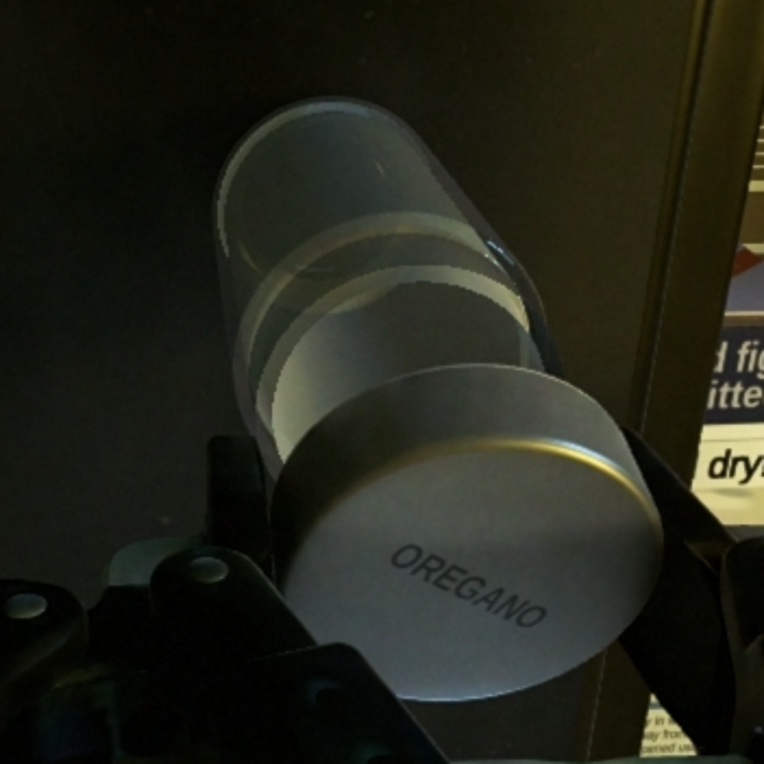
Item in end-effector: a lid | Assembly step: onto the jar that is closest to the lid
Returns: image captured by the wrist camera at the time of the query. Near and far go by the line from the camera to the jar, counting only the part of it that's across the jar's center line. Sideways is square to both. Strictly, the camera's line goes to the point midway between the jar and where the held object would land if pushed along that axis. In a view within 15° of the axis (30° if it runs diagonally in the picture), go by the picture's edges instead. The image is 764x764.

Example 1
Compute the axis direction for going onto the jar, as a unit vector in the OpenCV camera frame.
[-0.04, -0.44, 0.90]

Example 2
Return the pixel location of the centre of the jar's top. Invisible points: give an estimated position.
[393, 371]

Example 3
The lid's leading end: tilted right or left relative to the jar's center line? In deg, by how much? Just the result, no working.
right, 5.8°

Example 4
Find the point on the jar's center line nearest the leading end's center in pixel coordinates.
[423, 442]

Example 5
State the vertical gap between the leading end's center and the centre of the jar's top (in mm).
20.4 mm

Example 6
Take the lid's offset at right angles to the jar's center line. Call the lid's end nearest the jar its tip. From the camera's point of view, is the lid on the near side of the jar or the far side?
The far side.

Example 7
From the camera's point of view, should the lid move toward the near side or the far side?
Toward the near side.

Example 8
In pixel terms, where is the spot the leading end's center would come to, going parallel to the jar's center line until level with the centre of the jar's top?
[416, 427]

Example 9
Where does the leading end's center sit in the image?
[448, 503]

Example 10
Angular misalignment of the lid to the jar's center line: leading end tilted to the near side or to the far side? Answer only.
near side

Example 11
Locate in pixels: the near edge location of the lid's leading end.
[389, 376]

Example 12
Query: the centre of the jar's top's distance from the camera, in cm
16.6 cm

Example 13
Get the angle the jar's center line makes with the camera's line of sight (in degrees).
27.3°
